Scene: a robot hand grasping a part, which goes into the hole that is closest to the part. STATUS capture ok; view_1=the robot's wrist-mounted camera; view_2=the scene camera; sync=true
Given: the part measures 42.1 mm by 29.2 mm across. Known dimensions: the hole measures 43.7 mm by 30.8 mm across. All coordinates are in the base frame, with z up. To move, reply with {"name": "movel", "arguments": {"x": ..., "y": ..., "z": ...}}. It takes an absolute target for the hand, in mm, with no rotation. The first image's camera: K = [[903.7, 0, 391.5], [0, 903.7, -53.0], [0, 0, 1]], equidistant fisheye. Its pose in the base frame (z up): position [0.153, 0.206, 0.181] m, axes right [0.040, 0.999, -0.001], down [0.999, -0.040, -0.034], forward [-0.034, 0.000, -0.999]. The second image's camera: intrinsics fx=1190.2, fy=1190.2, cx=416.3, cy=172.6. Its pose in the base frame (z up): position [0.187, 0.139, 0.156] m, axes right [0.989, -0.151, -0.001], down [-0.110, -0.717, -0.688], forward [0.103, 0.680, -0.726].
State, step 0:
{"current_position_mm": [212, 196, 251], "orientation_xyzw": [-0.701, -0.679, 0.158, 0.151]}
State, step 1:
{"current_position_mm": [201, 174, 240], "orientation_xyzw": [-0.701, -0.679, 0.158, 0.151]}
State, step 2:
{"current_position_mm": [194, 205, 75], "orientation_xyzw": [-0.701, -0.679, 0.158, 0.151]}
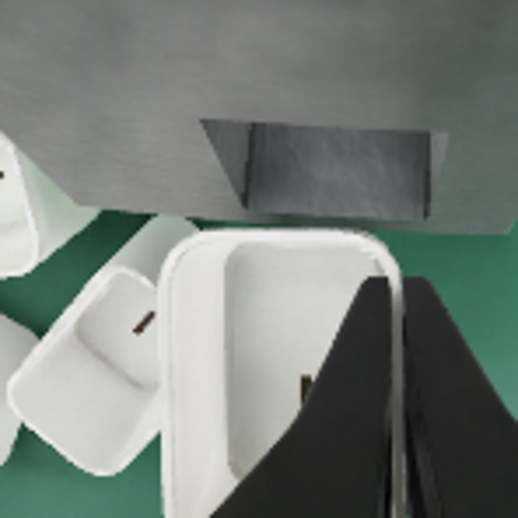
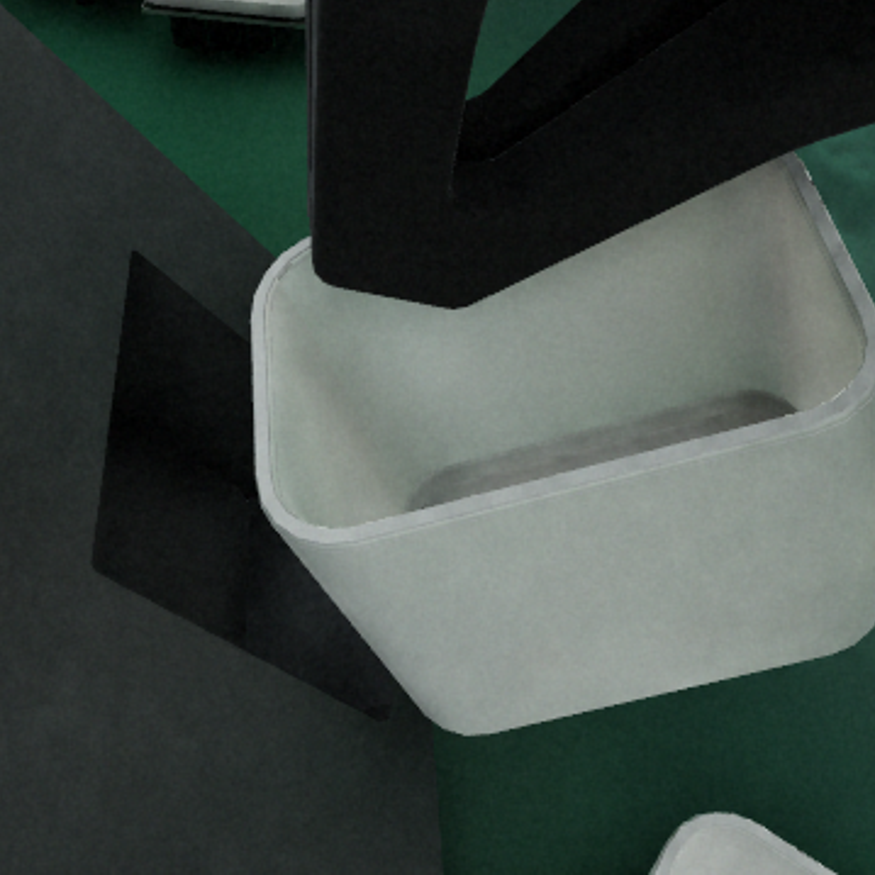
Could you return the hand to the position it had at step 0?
{"name": "movel", "arguments": {"x": 212, "y": 196, "z": 251}}
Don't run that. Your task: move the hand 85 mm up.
{"name": "movel", "arguments": {"x": 194, "y": 205, "z": 160}}
